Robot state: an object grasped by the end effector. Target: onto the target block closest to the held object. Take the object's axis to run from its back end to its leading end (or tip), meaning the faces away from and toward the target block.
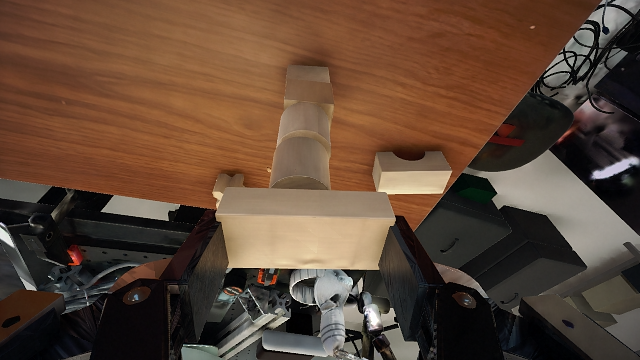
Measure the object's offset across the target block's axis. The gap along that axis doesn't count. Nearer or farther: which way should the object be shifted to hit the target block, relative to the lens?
Farther

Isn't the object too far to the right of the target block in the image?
Yes

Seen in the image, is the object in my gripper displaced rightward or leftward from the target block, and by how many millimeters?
Rightward, 2.8 mm

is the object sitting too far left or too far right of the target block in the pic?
too far right

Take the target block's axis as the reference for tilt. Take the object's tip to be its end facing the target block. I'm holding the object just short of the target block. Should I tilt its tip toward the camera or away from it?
Toward the camera.
